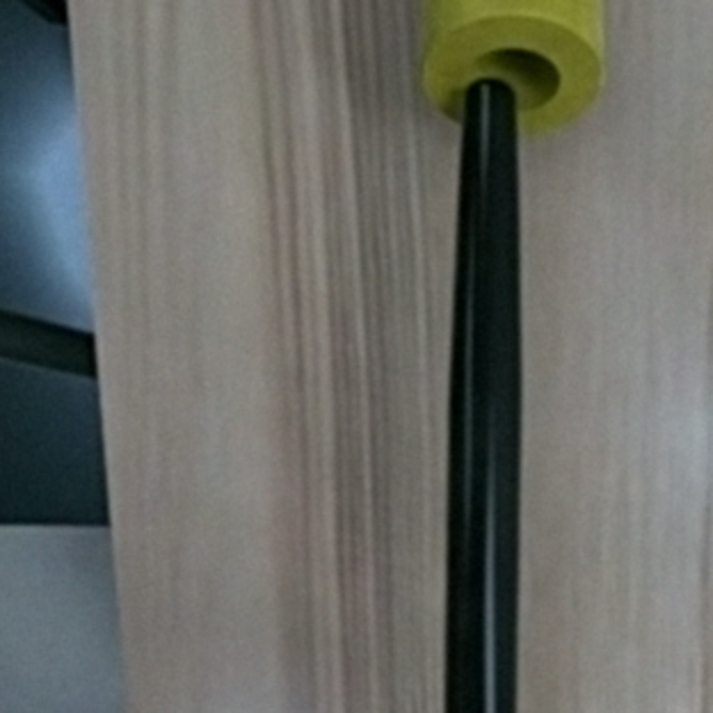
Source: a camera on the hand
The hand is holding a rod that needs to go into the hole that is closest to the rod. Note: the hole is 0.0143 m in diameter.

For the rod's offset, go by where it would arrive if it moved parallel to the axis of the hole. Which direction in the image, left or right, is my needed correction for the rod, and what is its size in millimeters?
Right, 3.2 mm
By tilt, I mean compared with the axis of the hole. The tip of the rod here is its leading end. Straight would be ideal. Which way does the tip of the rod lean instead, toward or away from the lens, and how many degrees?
Toward the lens, 12°
